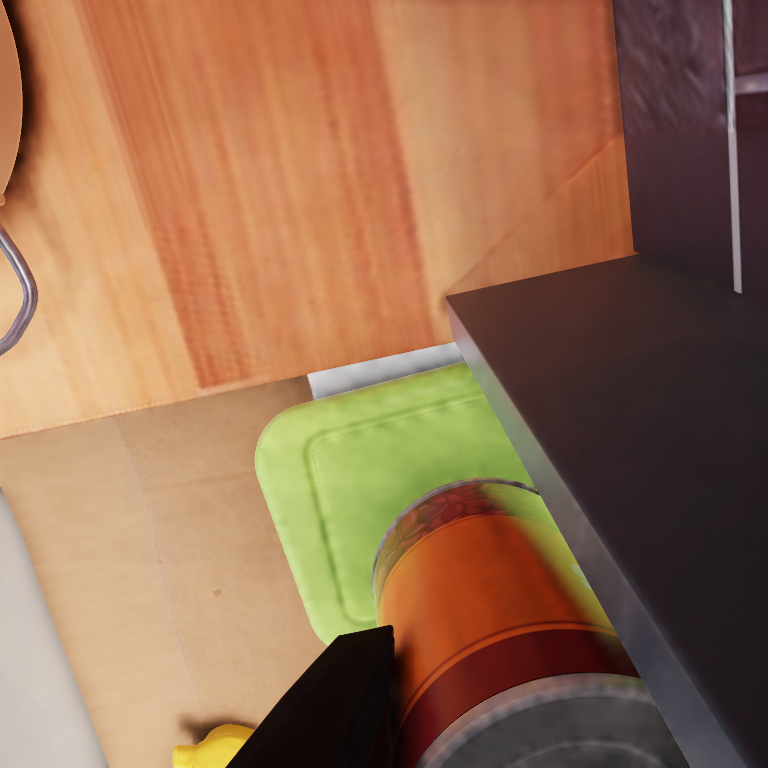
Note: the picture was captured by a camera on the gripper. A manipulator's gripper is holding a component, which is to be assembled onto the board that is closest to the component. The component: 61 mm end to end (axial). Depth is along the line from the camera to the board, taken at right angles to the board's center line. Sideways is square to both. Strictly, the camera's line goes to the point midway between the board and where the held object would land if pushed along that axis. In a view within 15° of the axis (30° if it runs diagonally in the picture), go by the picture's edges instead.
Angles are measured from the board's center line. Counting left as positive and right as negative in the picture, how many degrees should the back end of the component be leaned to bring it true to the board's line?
2.2°

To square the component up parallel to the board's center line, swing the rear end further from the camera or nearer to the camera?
further
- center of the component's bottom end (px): (478, 575)
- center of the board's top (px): (536, 494)
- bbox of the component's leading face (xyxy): [371, 476, 583, 666]
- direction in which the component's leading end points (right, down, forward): [-0.07, -0.27, 0.96]
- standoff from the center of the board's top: 29 mm
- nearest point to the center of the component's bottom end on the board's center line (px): (572, 561)
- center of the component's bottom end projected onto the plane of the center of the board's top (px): (457, 506)
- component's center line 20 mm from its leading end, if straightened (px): (498, 640)
